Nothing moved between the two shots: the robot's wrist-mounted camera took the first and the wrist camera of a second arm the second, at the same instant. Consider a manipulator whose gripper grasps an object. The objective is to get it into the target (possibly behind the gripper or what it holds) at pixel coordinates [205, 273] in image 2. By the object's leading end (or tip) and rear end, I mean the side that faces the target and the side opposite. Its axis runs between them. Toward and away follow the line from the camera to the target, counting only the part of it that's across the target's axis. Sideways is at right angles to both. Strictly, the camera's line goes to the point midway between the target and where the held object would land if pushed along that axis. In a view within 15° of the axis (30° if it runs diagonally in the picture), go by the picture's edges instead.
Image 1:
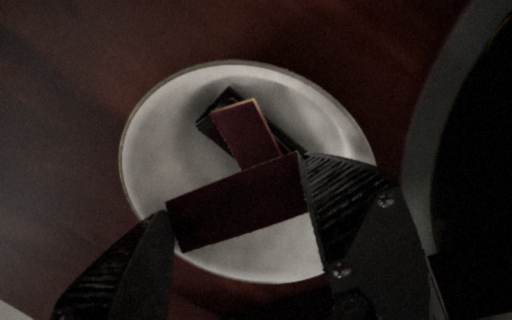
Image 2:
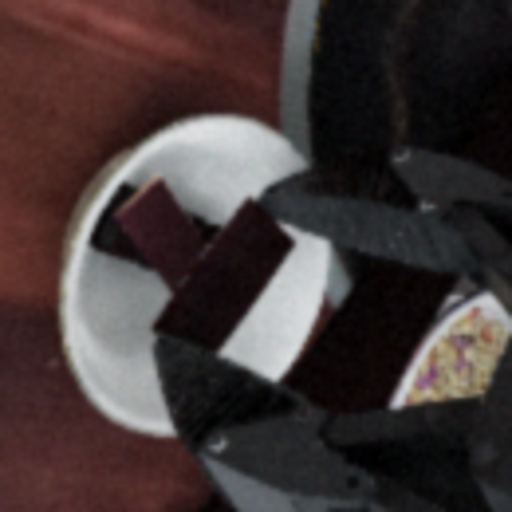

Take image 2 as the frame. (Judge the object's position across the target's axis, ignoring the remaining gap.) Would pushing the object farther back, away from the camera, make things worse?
Yes
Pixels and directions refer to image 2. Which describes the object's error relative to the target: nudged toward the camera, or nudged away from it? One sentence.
It's nudged away from the camera.
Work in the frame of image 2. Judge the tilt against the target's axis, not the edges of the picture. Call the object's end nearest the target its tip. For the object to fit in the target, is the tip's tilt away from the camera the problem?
Yes
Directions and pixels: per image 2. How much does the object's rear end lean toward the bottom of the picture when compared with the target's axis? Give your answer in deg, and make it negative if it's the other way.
-18
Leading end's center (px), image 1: (239, 204)
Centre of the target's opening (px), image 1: (243, 188)
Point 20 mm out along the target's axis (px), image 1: (232, 217)
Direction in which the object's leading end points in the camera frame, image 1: [0.19, -0.06, 0.98]
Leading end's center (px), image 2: (224, 284)
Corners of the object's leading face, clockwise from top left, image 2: (247, 195), (295, 243), (198, 382), (145, 328)
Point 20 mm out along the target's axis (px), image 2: (237, 293)
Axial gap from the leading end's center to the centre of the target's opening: 10.5 mm
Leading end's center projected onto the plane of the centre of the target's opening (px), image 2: (207, 273)
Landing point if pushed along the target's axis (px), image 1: (245, 189)
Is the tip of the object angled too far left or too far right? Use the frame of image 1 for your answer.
Too far right
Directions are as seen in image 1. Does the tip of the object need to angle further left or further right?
Further left
